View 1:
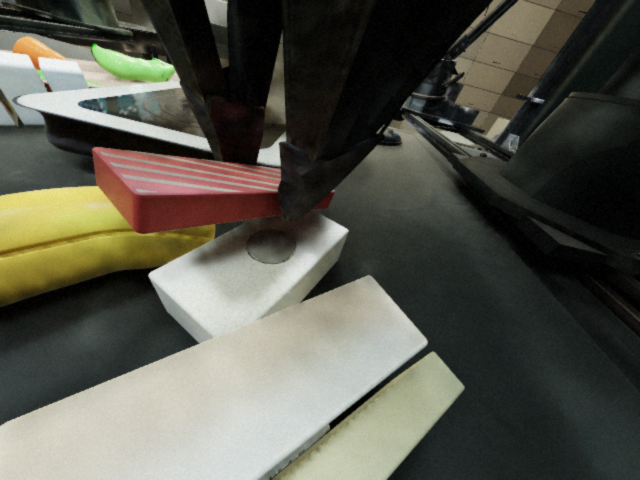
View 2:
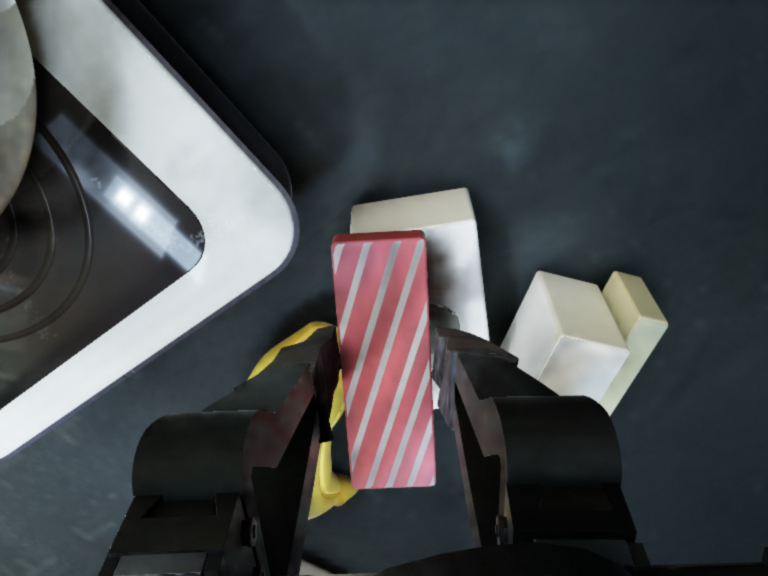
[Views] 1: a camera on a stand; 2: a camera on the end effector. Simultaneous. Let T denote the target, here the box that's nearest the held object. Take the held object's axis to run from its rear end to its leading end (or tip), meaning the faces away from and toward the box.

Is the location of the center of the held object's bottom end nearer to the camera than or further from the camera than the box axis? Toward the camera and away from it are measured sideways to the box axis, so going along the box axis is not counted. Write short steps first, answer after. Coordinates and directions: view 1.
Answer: View 1: leading end at [250, 200], box at [272, 244]
View 2: leading end at [386, 358], box at [429, 330]
Let g be the gap along the axis, d the offset away from view 1's camera, and s the offset to the right in view 1
s ≈ -8.1 mm
In view 1 it looks 15.8 mm out along the axis: 0.73 g + 0.69 d + 0.05 s = 15.8
In view 2 it looks 6.8 mm out along the axis: 0.61 g - 0.54 d - 0.58 s = 6.8
Solving: g = 12.5 mm, d = 10.2 mm
Answer: Further
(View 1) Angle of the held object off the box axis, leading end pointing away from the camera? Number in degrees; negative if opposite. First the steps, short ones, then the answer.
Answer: If it were straight, the held object would be seen about 58° from end-on
It's seen about 68° from end-on
Its rear end leans 68 - 58 = 10° further from the camera, so its leading end points nearer to the camera
Answer: -10
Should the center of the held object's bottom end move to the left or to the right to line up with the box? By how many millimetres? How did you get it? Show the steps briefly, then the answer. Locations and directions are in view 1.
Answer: Leading end at [250, 200], box at [272, 244]
Gap along the axis ≈ 12.5 mm
Pushed straight on, it lands at [251, 226]
Its miss has a component of 21.1 px to the left
Scale that way ≈ 2.62 px/mm
Offset = 21.1 / 2.62 = 8.1 mm
Answer: Right, 8.1 mm
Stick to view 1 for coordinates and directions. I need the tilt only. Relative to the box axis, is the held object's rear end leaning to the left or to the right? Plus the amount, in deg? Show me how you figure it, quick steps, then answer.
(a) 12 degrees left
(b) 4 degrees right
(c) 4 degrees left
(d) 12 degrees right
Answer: Leading end at [250, 200]
10 mm back along its center line: [257, 174]
If it were straight, that would be at [250, 175]
The difference has a component of 6.2 px to the right
At about 3.06 px/mm, that's 6.2 / 3.06 = 2.0 mm
Its rear end leans asin(2.0 / 10) = 12° that way, so its leading end points to the left
Answer: d
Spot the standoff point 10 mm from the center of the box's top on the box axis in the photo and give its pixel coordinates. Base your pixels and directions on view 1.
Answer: [273, 223]
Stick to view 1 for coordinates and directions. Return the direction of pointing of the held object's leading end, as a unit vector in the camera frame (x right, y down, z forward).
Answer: [-0.36, 0.83, 0.44]
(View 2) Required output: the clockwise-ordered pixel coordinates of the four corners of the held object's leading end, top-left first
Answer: [333, 233], [424, 228], [434, 469], [353, 472]
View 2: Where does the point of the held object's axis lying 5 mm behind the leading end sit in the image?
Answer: [386, 365]
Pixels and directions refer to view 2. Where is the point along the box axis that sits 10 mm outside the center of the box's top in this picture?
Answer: [431, 351]
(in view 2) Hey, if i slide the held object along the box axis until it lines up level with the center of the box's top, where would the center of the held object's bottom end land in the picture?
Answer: [386, 331]
